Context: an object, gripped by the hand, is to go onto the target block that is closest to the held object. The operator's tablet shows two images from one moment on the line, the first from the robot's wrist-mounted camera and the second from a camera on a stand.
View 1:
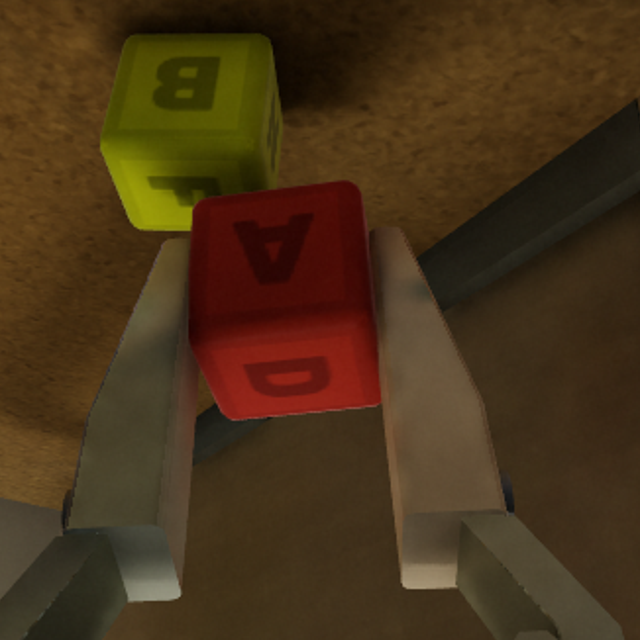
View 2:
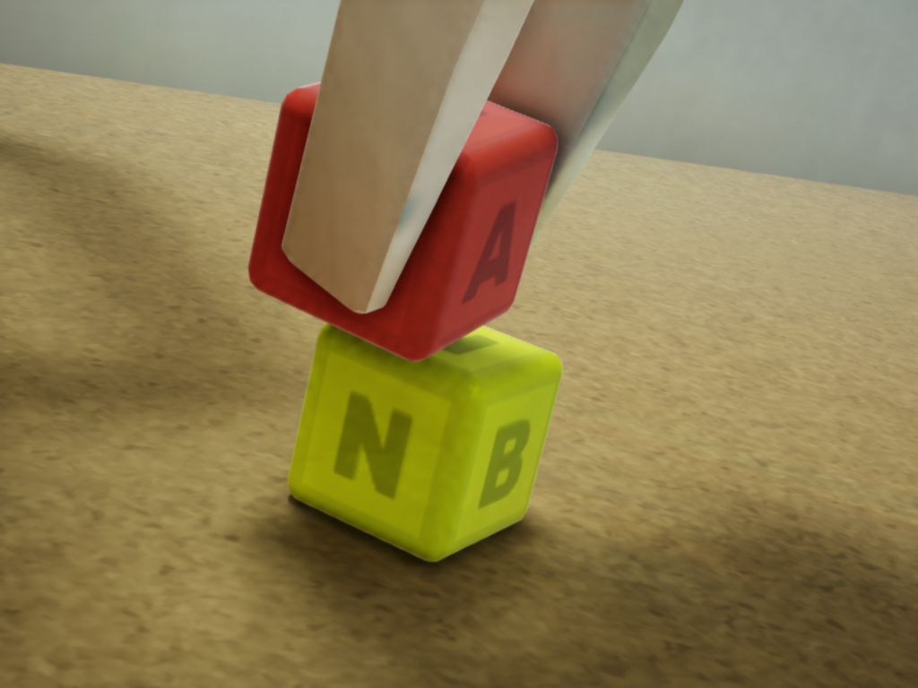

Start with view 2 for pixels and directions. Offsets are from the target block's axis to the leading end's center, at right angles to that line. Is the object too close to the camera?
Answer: Yes.
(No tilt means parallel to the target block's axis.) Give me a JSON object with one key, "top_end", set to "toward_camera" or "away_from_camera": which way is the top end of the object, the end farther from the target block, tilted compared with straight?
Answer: {"top_end": "toward_camera"}
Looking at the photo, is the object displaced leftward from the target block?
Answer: Yes
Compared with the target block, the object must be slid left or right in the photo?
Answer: Right
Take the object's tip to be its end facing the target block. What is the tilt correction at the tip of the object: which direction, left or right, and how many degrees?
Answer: Right, 2°
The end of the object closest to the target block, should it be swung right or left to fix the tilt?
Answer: It should be swung right.
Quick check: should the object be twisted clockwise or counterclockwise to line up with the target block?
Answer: clockwise
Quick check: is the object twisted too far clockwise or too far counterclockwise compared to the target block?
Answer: counterclockwise
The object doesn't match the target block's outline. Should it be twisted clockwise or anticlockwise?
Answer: clockwise
